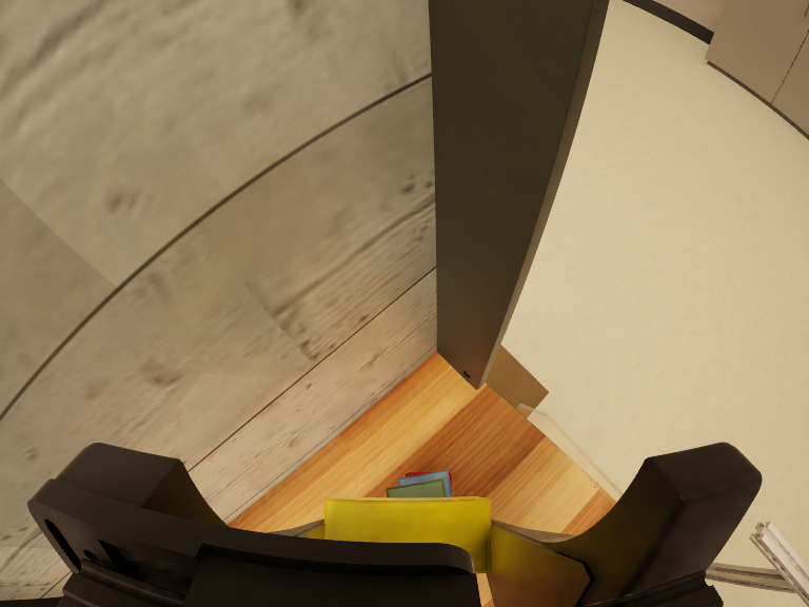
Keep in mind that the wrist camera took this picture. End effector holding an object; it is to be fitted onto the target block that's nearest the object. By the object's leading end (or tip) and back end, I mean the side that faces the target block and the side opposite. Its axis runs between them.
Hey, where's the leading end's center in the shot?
(406, 530)

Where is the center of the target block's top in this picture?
(419, 511)

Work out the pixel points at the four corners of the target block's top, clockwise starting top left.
(385, 488), (442, 478), (453, 533), (394, 543)

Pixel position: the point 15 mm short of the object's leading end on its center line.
(407, 534)

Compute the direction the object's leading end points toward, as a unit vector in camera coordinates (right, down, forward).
[-0.01, 0.43, 0.90]

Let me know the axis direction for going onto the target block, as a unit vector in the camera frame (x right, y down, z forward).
[0.07, 0.45, 0.89]

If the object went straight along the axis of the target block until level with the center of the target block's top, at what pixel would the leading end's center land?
(410, 524)

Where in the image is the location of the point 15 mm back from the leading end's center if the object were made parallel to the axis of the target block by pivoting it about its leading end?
(404, 534)

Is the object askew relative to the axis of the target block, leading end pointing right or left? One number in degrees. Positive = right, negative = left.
-5

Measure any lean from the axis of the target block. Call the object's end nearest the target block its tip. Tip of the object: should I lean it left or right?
Right.

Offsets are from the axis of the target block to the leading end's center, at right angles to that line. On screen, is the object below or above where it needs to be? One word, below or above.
below

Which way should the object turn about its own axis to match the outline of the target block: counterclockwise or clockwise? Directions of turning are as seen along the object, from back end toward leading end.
counterclockwise

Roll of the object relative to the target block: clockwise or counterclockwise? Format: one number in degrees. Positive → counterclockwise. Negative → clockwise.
-10
